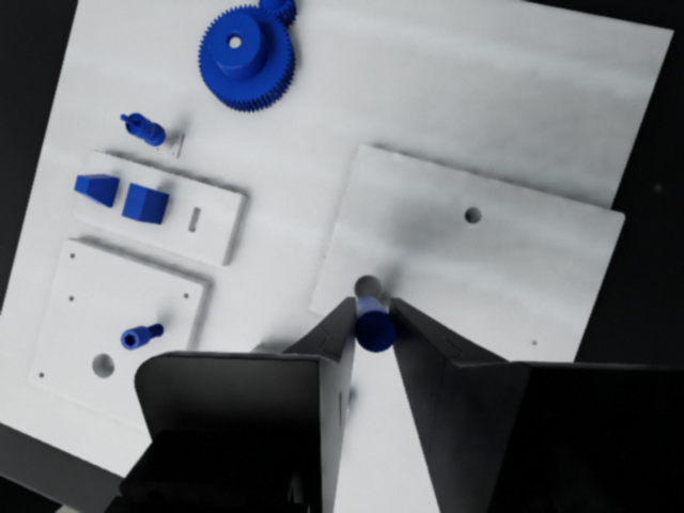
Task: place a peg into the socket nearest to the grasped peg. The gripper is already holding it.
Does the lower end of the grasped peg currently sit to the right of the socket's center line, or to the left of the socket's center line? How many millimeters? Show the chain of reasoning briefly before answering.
Leading end at [367, 309], socket at [368, 289]
Gap along the axis ≈ 1.6 mm
Pushed straight in, it lands at [367, 308]
Its miss has a component of 0.8 px left
Scale that way ≈ 1.69 px/mm
Offset = 0.8 / 1.69 = 0.5 mm
Answer: left, 0.5 mm
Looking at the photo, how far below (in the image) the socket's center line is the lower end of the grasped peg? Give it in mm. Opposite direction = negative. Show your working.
Leading end at [367, 309], socket at [368, 289]
Gap along the axis ≈ 1.6 mm
Pushed straight in, it lands at [367, 308]
Its miss has a component of 19.6 px toward the bottom of the picture
Scale that way ≈ 1.67 px/mm
Offset = 19.6 / 1.67 = 11.7 mm
Answer: +11.7
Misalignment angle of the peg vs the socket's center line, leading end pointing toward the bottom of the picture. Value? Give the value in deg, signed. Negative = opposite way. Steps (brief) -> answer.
Leading end at [367, 309]
30 mm back along its center line: [371, 320]
If it were straight, that would be at [368, 324]
The difference has a component of 3.9 px toward the top of the picture
At about 2.15 px/mm, that's 3.9 / 2.15 = 1.8 mm
Its back end leans asin(1.8 / 30) = 3° that way, so its leading end points toward the bottom of the picture
Answer: +3
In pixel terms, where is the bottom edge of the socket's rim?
[368, 303]
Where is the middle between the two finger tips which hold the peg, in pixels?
[369, 308]
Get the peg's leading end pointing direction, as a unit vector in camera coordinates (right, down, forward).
[0.04, 0.05, 1.00]
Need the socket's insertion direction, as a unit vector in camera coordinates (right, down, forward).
[0.10, -0.01, 0.99]
